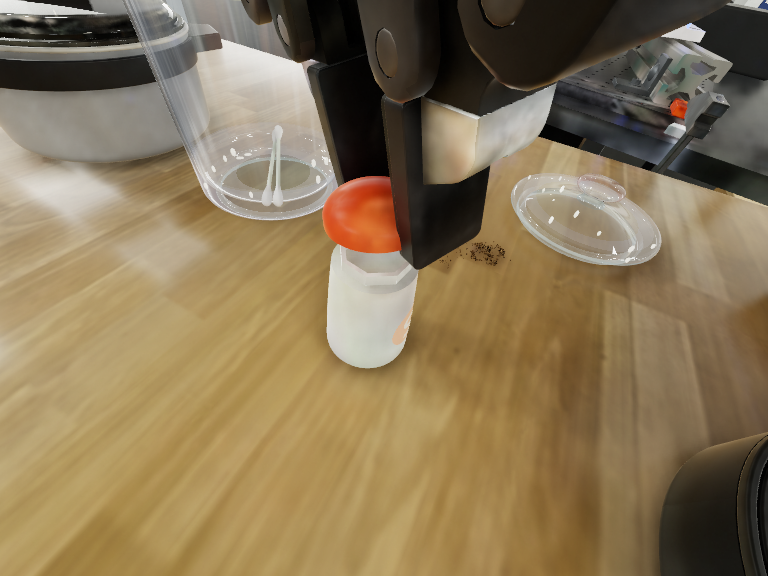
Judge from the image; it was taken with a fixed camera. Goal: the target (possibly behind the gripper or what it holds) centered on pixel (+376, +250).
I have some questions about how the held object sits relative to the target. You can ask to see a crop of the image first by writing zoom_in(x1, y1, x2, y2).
zoom_in(310, 160, 450, 300)
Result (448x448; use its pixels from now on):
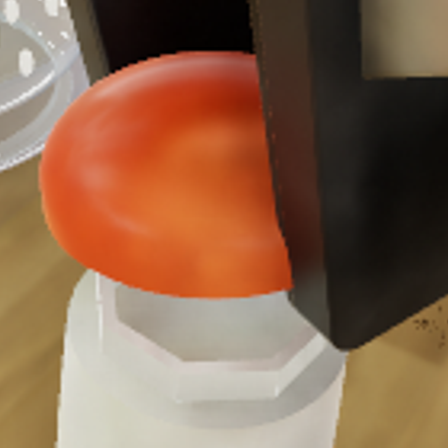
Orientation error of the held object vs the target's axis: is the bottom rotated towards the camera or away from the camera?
towards
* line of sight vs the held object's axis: 58°
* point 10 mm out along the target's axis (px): [224, 205]
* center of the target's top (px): [214, 288]
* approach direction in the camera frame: [-0.11, 0.64, 0.76]
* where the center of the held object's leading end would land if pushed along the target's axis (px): [202, 297]
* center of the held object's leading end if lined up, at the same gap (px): [226, 188]
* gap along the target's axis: 11.9 mm
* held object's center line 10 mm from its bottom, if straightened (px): [225, 95]
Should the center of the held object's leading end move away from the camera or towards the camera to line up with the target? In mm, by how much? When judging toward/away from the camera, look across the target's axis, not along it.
away, 1.5 mm
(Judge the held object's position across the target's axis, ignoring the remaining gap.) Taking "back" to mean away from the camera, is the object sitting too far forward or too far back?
too far forward
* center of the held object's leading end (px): [213, 197]
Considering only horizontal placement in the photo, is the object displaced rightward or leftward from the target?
It's displaced leftward.
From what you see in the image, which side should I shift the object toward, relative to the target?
The right
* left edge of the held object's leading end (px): [47, 190]
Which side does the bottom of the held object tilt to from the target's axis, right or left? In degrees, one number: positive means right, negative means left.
6
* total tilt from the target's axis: 7°
